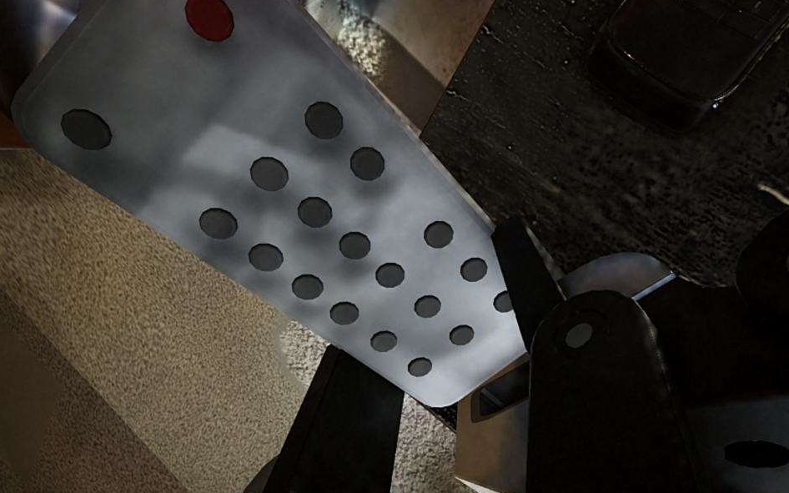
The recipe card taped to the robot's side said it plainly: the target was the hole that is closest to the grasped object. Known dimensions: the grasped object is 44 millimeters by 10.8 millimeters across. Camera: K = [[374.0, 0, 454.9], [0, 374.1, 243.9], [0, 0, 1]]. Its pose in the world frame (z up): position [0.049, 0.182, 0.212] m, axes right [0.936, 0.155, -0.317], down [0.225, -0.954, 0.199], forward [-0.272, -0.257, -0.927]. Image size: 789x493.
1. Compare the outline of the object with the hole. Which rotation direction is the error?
Counterclockwise
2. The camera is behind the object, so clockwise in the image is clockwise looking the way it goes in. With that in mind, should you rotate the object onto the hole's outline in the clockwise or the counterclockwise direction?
Rotate it in the clockwise direction.
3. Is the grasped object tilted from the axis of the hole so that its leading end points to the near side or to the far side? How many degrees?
8 deg to the far side
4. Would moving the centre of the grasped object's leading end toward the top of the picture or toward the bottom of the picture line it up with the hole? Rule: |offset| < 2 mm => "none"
Up
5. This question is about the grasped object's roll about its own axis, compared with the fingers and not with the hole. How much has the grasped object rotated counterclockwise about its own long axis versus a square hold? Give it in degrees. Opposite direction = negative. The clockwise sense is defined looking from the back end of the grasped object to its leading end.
6
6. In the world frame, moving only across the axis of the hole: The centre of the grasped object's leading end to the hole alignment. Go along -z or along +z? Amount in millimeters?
9 mm -z
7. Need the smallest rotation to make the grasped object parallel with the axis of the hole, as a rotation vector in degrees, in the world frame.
[-3, -6, 4]
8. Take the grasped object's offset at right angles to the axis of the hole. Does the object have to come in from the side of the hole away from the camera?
No
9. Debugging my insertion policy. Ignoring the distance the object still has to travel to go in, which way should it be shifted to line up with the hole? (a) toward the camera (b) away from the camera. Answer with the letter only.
b
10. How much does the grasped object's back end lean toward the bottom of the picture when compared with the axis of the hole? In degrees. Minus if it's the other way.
0
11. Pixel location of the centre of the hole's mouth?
(534, 375)
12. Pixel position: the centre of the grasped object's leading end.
(499, 356)
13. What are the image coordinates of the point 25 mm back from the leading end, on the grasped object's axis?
(439, 304)
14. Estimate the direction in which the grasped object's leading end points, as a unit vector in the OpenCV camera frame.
[0.62, 0.63, 0.47]
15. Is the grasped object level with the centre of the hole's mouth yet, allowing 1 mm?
No
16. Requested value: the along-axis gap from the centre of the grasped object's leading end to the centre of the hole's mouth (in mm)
21
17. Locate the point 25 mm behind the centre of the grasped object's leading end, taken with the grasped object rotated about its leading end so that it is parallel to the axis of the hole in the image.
(434, 300)
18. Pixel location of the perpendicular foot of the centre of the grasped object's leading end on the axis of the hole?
(490, 336)
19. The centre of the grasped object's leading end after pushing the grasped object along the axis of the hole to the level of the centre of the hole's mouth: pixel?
(547, 398)
